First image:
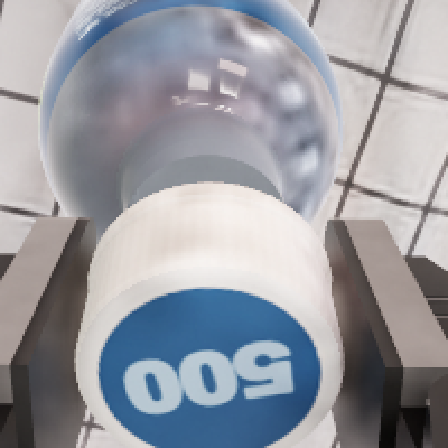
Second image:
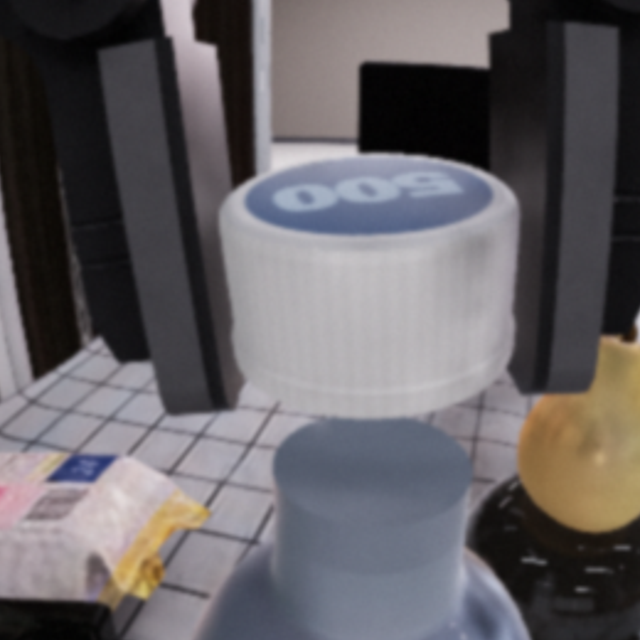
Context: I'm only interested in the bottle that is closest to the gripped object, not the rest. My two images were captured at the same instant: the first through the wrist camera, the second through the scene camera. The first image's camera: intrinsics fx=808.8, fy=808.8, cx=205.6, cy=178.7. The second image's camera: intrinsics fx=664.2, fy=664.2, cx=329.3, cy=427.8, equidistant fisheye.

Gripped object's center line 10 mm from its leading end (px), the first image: (209, 337)
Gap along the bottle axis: 17.1 mm
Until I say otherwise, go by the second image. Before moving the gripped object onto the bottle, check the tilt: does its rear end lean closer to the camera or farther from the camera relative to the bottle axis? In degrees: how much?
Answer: 8 degrees closer
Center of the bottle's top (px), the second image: (372, 462)
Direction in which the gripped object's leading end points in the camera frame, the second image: [0.06, 0.78, 0.62]
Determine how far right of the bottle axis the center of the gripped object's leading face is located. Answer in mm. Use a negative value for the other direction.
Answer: -0.6
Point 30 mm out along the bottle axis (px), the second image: (382, 223)
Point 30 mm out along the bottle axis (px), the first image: (222, 343)
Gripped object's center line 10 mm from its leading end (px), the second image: (370, 253)
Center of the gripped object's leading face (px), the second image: (373, 334)
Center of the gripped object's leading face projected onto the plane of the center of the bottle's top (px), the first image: (202, 232)
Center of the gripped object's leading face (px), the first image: (209, 287)
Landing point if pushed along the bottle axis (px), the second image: (368, 461)
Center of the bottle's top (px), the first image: (206, 233)
